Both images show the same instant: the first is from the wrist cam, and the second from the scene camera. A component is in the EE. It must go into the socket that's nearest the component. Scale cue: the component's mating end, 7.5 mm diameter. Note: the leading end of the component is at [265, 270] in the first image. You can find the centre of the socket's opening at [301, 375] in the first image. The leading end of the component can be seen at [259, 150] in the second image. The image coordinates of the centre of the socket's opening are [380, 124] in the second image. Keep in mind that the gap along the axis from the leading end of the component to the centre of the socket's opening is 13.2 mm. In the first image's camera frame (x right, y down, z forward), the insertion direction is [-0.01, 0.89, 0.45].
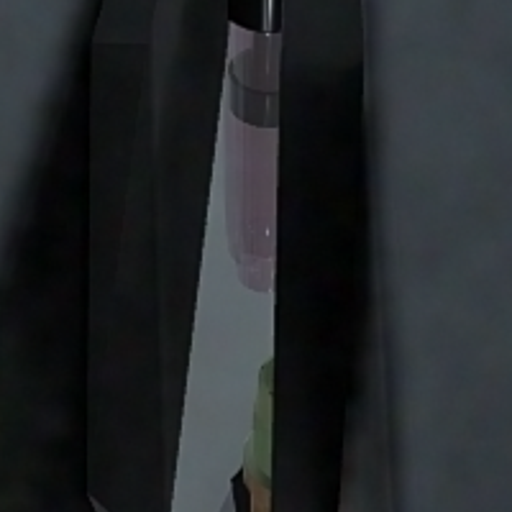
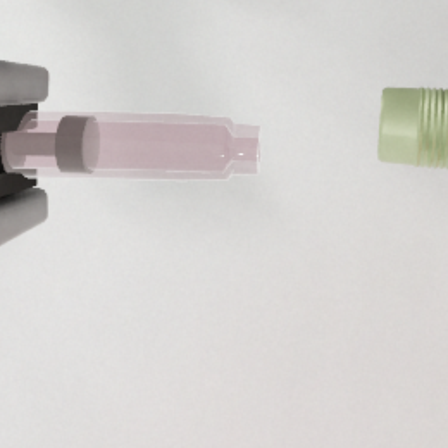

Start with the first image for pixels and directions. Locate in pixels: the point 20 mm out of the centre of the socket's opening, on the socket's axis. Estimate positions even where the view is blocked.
[306, 207]

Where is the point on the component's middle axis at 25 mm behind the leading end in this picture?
[268, 50]

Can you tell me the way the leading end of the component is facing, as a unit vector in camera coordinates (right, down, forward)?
[-0.02, 0.84, 0.54]

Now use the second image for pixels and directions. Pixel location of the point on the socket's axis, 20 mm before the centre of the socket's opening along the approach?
[203, 116]

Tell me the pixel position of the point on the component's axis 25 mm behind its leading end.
[49, 144]

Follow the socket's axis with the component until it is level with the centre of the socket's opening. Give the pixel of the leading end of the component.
[377, 156]

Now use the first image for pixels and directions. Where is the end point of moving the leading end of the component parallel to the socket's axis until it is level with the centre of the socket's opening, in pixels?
[264, 377]

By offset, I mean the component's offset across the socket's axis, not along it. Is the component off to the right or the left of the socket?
It's off to the left.

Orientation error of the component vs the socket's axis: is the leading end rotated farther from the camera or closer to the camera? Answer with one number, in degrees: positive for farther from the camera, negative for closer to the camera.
6
